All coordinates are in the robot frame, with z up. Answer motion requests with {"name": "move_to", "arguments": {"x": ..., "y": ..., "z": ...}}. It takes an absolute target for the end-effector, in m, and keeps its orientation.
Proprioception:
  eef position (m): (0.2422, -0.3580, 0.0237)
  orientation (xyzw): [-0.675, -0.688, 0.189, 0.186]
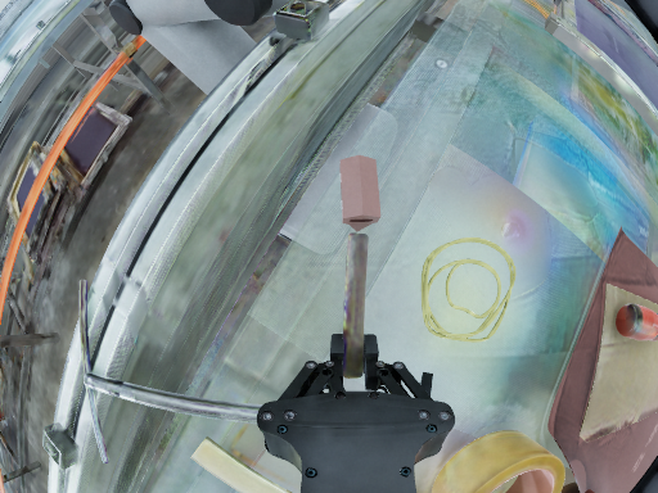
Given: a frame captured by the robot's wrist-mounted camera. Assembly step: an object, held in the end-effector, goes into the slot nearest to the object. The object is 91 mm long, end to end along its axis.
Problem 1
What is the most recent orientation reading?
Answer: [-0.675, -0.688, 0.189, 0.186]
